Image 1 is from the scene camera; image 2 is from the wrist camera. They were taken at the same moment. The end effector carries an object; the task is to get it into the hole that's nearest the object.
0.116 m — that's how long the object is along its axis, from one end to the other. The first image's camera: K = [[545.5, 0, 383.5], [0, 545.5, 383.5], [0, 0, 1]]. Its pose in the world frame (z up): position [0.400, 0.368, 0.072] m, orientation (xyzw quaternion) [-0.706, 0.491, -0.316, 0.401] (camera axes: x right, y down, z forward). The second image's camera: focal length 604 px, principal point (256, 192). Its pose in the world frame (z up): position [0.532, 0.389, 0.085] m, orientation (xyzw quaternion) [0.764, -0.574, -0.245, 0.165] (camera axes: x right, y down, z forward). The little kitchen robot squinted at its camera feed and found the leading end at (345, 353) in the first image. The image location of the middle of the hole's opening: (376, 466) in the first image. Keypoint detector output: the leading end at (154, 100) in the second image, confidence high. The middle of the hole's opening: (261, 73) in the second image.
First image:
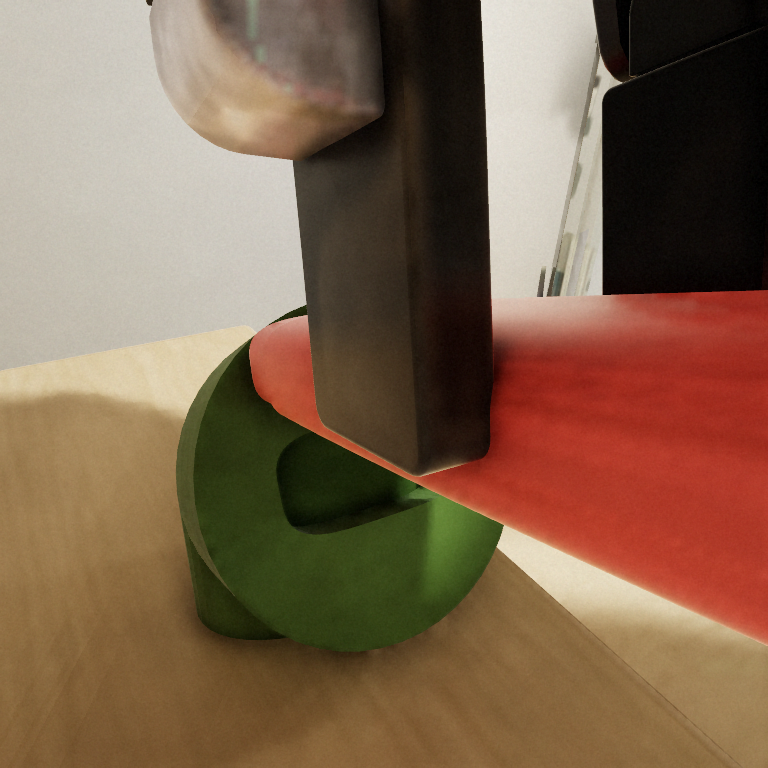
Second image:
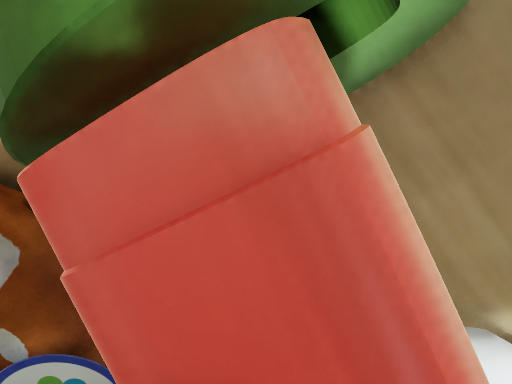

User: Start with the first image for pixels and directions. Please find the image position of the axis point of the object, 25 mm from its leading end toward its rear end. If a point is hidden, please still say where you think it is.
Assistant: (402, 362)
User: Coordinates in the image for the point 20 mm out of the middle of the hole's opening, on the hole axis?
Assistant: (423, 469)
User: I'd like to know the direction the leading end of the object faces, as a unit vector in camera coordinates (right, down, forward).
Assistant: [-0.46, -0.12, 0.88]
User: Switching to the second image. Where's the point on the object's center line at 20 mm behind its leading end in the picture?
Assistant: (230, 250)
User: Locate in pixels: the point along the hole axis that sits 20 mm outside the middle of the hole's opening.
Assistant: (313, 190)
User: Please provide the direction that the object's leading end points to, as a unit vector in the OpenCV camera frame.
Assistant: [-0.45, -0.89, -0.06]
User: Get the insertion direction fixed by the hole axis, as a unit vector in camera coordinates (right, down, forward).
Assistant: [-0.39, -0.91, 0.16]
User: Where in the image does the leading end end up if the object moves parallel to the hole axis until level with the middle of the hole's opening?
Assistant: (138, 61)
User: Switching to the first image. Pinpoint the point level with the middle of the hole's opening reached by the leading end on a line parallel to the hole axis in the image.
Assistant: (335, 357)
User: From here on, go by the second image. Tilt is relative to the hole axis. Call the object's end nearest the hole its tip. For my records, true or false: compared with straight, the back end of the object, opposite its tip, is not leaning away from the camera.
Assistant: False
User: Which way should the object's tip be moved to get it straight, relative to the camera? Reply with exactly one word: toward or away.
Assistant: away
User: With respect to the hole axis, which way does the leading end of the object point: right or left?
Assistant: left
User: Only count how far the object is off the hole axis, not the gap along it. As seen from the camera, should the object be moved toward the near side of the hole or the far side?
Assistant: far
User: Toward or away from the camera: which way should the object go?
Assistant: Away from the camera
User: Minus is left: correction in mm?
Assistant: 15 mm
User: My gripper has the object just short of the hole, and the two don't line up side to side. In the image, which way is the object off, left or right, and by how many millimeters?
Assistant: Left, 15 mm
